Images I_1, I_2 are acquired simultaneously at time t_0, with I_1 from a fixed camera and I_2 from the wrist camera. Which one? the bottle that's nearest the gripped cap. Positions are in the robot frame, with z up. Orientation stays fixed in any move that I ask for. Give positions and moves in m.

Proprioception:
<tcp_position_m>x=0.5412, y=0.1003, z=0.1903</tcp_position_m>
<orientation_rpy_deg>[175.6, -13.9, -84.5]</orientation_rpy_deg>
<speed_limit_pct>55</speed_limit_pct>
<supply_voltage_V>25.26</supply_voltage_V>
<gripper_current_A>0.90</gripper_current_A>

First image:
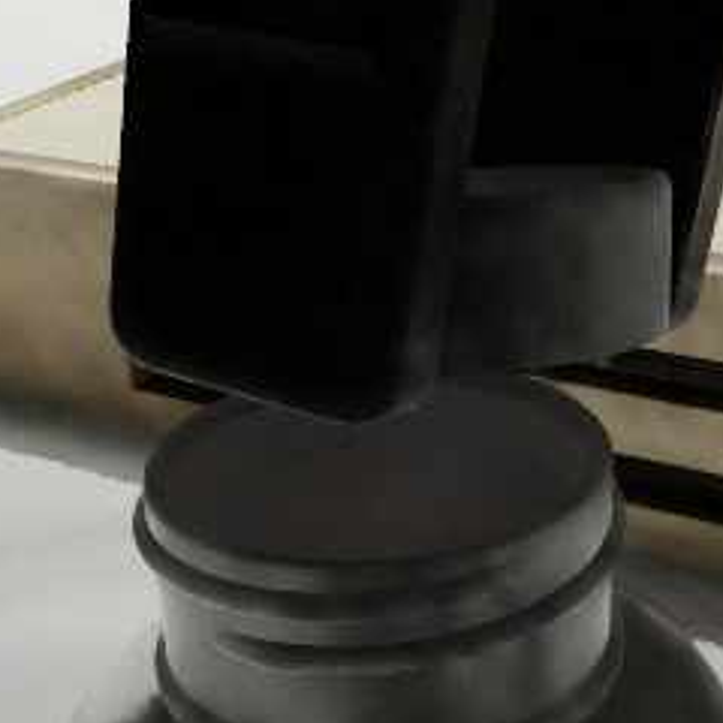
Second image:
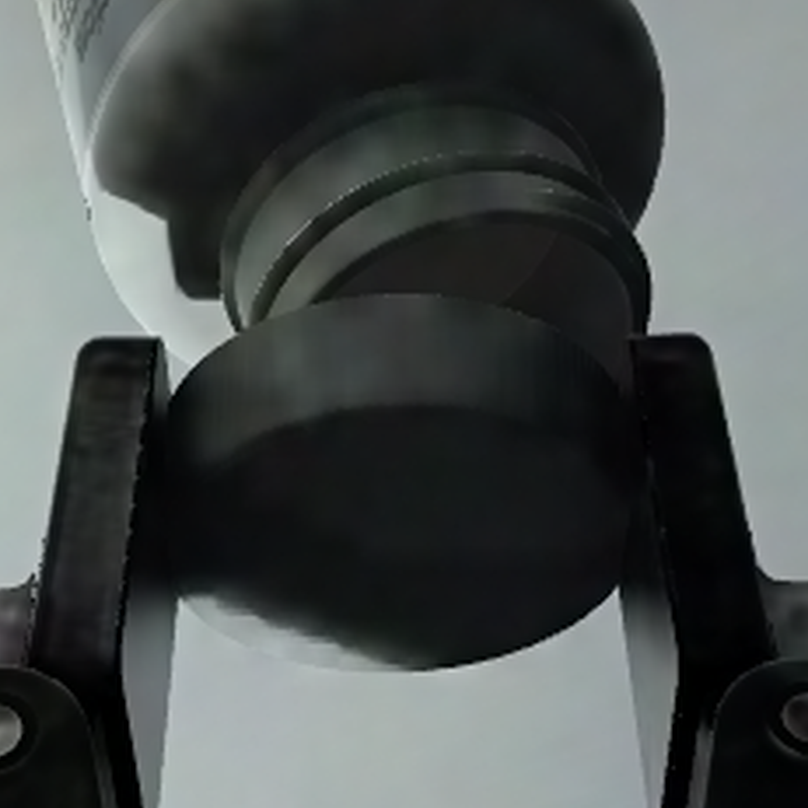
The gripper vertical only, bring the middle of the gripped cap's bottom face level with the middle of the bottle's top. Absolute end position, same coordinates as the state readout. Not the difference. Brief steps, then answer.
Now at x=0.5412, y=0.1003, z=0.1903
Move by x=0.0000, y=0.0000, z=-0.0056
x: 0.5412 + 0.0000 = 0.5412
y: 0.1003 + 0.0000 = 0.1003
z: 0.1903 - 0.0056 = 0.1847
Answer: x=0.5412, y=0.1003, z=0.1847
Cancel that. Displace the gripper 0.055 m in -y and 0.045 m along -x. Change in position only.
x=-0.0450, y=-0.0550, z=0.0000
